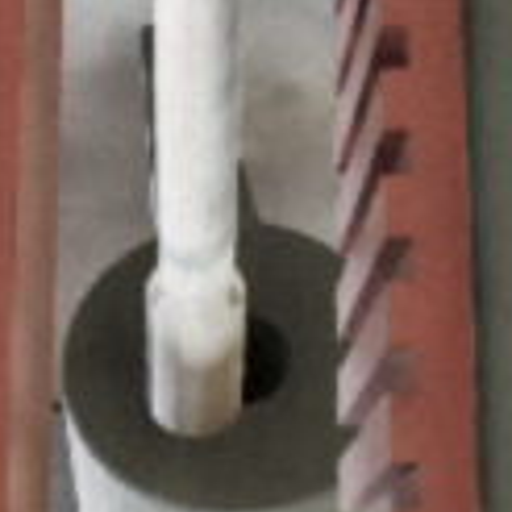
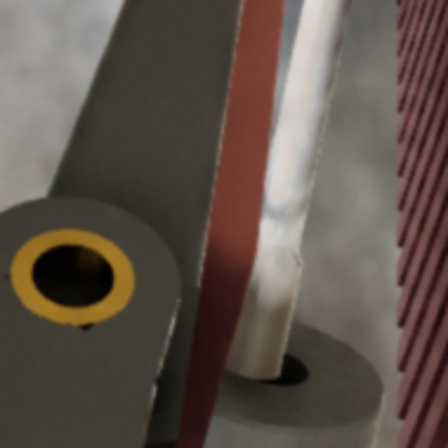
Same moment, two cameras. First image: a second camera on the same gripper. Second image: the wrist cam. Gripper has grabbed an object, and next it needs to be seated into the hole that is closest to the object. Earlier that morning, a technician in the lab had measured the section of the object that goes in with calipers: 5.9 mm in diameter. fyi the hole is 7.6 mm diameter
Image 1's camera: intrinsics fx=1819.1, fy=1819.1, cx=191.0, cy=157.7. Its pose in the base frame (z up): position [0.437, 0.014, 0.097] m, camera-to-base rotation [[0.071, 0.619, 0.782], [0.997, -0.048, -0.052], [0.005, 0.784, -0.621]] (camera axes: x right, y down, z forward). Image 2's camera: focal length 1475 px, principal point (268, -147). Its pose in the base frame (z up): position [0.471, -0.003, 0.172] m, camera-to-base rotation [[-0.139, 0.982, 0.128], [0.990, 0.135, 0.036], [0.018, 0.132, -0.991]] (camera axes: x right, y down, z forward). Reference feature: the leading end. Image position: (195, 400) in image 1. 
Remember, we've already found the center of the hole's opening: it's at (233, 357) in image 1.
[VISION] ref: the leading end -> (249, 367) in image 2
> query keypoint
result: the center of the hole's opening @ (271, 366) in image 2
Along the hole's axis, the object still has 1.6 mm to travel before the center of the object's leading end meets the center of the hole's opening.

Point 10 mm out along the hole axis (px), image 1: (233, 272)
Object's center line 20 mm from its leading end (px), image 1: (197, 184)

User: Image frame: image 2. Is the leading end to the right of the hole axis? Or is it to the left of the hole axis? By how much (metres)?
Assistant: 0.0021 m left
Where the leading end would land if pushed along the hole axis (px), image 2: (246, 382)

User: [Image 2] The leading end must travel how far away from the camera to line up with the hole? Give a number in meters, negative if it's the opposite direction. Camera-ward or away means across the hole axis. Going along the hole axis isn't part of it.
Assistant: 0.0045

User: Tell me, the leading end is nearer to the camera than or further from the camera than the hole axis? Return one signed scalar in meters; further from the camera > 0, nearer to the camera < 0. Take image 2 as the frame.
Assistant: -0.0045
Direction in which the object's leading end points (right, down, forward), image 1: [0.00, 0.72, 0.70]
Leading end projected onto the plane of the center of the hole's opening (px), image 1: (195, 413)
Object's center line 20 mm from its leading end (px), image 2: (292, 167)

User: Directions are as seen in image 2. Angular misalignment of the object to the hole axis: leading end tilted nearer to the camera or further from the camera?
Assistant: Nearer

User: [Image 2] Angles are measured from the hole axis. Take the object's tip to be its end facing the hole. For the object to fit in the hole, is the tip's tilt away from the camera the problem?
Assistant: No

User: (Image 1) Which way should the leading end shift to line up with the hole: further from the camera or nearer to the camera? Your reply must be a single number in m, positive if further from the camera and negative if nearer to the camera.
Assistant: 0.0043

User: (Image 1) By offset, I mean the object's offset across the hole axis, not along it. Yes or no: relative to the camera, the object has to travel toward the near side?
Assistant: No

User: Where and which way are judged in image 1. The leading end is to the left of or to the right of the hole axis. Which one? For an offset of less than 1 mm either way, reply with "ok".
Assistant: Left

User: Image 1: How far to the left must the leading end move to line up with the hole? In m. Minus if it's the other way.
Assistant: -0.0026
